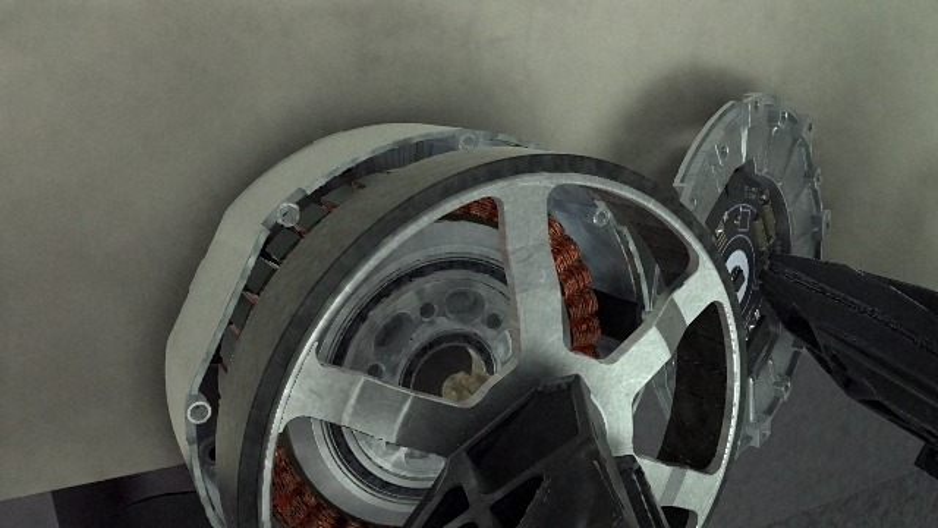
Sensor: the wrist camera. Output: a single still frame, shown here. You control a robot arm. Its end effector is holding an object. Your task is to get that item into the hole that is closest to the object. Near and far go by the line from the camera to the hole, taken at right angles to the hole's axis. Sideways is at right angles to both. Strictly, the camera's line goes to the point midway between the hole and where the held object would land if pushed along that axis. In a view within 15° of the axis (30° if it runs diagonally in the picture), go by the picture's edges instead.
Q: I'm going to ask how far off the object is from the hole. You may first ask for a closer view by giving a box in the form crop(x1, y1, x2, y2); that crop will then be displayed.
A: crop(330, 240, 550, 460)
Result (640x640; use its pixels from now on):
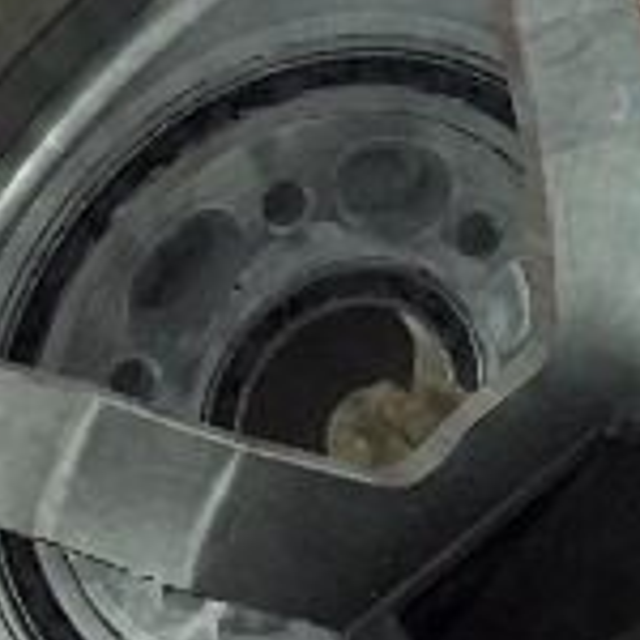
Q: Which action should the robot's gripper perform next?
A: Shift the object 4.7 mm further from the camera. Then guide it straight in.
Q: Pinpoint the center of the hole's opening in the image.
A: [349, 416]
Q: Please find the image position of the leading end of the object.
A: [371, 431]
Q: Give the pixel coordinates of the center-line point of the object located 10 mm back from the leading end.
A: [451, 491]
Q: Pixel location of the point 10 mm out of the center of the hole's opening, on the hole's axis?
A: [425, 472]
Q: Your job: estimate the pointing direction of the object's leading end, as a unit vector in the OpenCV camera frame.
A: [-0.47, -0.20, 0.86]
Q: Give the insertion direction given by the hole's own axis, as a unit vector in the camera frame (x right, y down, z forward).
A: [-0.48, -0.21, 0.85]
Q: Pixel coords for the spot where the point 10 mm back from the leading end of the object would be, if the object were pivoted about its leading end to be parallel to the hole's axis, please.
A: [455, 492]
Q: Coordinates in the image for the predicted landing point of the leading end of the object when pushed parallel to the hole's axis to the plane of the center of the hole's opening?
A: [301, 380]
